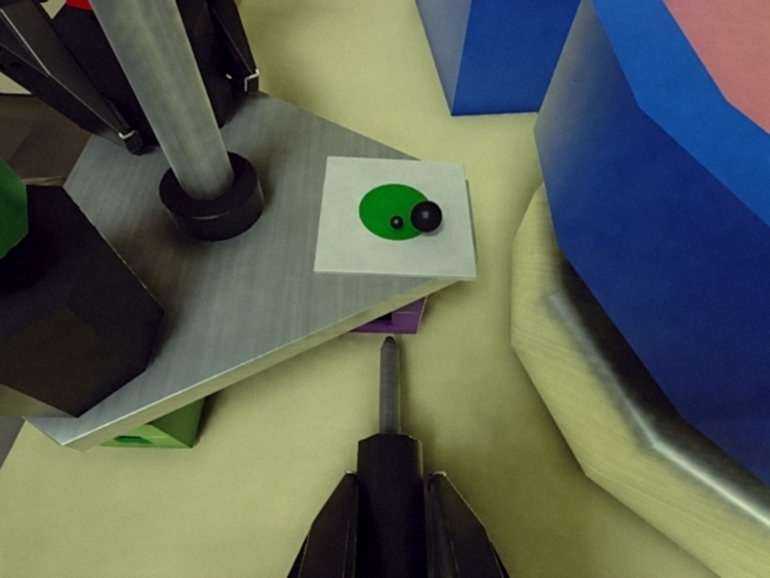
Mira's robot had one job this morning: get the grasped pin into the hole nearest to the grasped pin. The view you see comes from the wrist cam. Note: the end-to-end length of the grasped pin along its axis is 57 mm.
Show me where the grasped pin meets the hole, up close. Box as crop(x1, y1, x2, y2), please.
crop(320, 280, 480, 440)
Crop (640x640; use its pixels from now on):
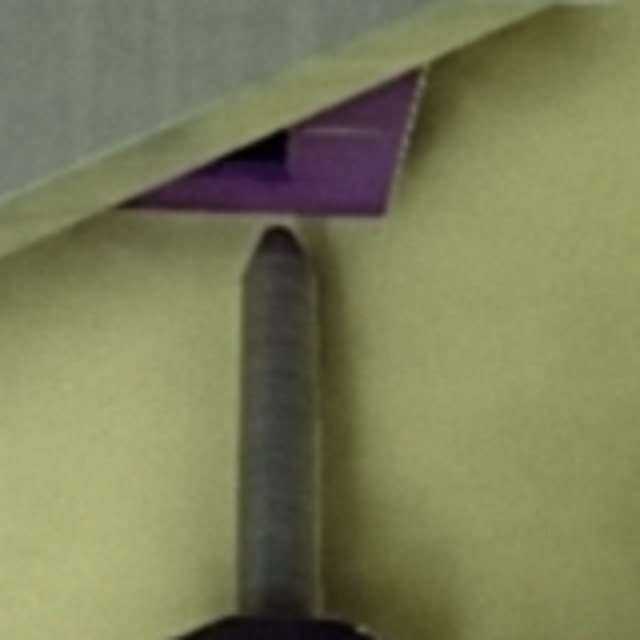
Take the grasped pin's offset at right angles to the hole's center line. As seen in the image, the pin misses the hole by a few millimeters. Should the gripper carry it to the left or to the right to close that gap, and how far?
To the left, 2.5 mm
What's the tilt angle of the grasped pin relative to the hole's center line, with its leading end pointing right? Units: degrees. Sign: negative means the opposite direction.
0
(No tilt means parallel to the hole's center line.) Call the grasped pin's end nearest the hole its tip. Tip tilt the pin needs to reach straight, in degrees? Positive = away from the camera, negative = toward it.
-10°
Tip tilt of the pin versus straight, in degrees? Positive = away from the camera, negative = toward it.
+10°
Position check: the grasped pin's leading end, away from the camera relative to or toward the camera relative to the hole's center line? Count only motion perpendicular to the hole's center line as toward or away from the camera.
Away
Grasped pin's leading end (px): (278, 229)
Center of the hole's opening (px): (243, 149)
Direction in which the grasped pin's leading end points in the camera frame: [0.01, -0.76, 0.66]
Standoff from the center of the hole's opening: 5.1 mm
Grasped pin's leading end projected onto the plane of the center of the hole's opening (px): (279, 162)
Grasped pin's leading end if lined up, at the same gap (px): (241, 217)
